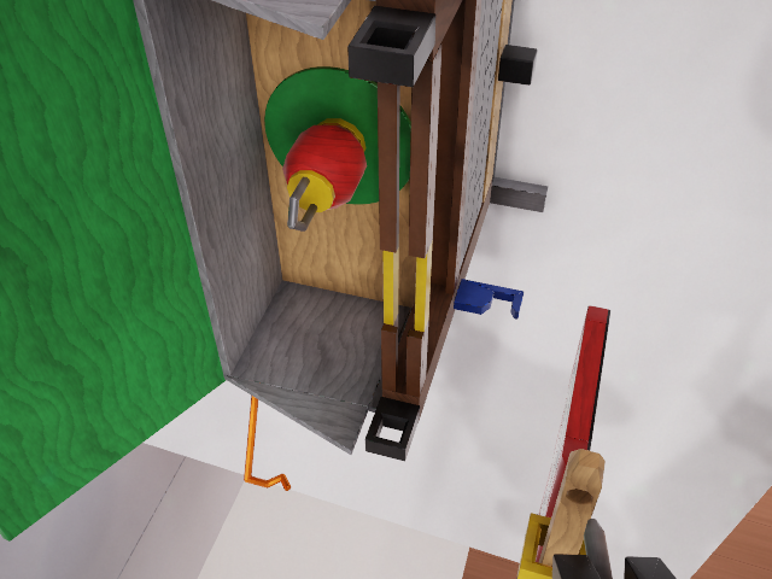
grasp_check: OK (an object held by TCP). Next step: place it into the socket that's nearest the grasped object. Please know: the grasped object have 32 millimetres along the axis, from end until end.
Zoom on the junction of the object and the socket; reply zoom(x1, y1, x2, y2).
zoom(520, 430, 660, 570)
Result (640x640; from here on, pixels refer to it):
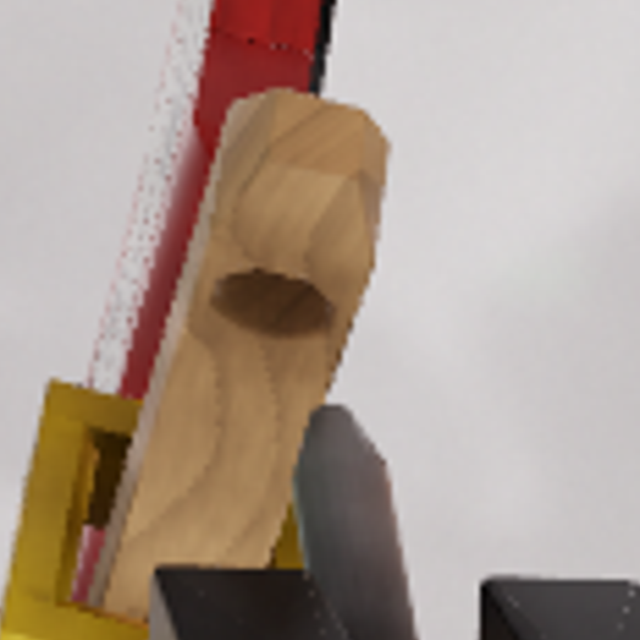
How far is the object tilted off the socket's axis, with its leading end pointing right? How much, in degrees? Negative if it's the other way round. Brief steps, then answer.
Leading end at (328, 409)
10 mm back along its center line: (355, 575)
If it were straight, that would be at (307, 570)
The difference has a component of 48.6 px right
At about 19.31 px/mm, that's 48.6 / 19.31 = 2.5 mm
Its tail end leans asin(2.5 / 10) = 14° that way, so its leading end points left
=> -14
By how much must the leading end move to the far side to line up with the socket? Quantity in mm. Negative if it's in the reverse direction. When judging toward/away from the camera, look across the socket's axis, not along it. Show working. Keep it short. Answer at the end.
Leading end at (328, 409), socket at (273, 305)
Gap along the axis ≈ 3.3 mm
Pushed straight in, it lands at (335, 358)
Its miss has a component of 39.7 px to the far side
Scale that way ≈ 9.41 px/mm
Offset = 39.7 / 9.41 = 4.2 mm
=> -4.2
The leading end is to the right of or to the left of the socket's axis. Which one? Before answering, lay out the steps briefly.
Leading end at (328, 409), socket at (273, 305)
Gap along the axis ≈ 3.3 mm
Pushed straight in, it lands at (335, 358)
Its miss has a component of 68.6 px right
Scale that way ≈ 18.45 px/mm
Offset = 68.6 / 18.45 = 3.7 mm
=> right
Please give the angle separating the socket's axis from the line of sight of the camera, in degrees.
58°
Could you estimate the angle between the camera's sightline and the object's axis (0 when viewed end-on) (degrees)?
61°
